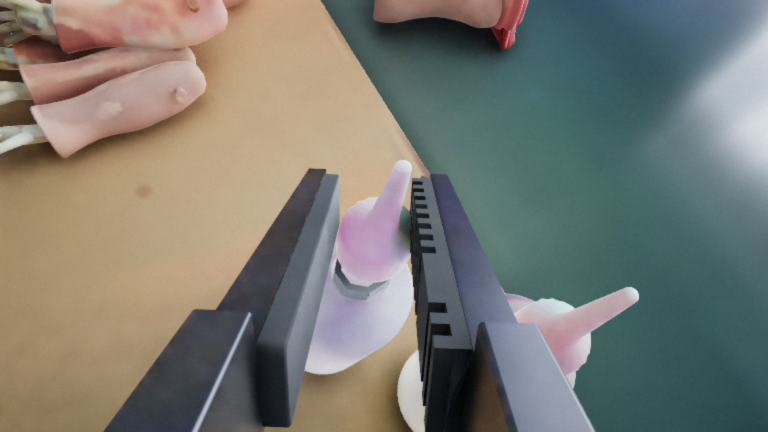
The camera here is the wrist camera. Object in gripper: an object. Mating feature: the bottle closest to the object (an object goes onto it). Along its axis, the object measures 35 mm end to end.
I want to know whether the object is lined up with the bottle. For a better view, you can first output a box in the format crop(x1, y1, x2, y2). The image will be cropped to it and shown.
crop(270, 120, 460, 310)
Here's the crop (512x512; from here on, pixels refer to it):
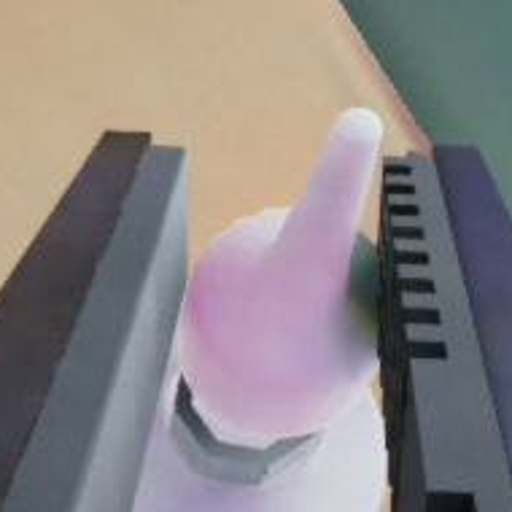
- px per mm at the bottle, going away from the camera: 11.4
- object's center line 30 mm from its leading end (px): (338, 163)
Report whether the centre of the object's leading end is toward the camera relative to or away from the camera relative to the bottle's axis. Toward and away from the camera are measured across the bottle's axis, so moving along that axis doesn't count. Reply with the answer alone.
away
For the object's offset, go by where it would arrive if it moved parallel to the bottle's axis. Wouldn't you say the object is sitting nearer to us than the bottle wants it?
No
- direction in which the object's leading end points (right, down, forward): [-0.16, 0.44, 0.88]
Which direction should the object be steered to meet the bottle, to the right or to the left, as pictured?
It should be steered to the left.
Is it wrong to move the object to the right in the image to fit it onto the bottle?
Yes
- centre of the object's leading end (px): (274, 346)
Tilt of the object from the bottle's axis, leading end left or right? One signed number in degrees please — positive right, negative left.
-0.4
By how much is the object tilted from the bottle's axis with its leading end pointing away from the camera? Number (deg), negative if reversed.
-1.0
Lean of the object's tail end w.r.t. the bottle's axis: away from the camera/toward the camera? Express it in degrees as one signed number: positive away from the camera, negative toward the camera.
1.0
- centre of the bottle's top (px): (249, 392)
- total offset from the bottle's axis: 4.1 mm
